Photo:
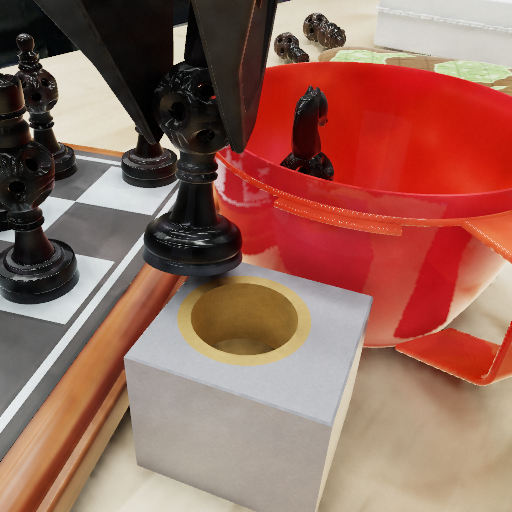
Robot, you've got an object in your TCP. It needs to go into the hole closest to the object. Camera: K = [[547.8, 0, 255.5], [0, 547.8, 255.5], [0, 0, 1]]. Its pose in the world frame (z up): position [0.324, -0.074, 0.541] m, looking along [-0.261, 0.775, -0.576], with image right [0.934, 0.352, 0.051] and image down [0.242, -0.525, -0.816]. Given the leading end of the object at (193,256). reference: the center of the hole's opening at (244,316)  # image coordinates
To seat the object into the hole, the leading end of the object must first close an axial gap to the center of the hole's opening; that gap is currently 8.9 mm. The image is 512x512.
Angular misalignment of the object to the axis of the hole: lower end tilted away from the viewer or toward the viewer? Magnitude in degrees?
12° toward

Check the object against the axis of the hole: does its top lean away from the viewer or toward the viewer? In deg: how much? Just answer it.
12° away

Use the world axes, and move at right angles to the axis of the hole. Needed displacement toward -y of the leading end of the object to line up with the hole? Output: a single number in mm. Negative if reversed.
10.3

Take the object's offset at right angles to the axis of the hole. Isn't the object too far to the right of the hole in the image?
No

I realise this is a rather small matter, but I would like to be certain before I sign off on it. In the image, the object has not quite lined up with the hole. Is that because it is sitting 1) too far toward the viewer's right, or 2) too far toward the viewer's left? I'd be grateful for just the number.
2

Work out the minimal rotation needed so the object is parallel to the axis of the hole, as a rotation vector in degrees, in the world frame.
[12, 2, 0]

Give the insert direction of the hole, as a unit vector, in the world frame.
[0.00, 0.00, -1.00]

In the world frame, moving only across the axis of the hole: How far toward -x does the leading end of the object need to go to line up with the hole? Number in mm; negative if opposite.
-21.9

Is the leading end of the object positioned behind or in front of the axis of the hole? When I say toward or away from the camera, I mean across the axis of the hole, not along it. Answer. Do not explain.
behind

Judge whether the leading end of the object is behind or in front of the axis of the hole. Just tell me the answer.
behind

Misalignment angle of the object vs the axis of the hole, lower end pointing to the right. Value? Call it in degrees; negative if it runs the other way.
-2

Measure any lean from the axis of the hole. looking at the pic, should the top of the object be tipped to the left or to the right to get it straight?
left

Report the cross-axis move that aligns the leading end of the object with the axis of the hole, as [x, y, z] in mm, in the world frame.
[21.9, -10.3, 0.0]
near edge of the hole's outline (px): (246,355)
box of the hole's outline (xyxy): [190, 283, 298, 355]
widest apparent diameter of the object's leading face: 100 px
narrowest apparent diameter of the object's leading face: 40 px
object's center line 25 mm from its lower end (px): (196,178)
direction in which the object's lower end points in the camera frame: [-0.08, 0.91, 0.40]
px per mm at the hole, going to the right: 3.4
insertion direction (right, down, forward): [-0.05, 0.82, 0.58]
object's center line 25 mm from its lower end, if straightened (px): (191,184)
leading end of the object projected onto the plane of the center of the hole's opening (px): (193,278)
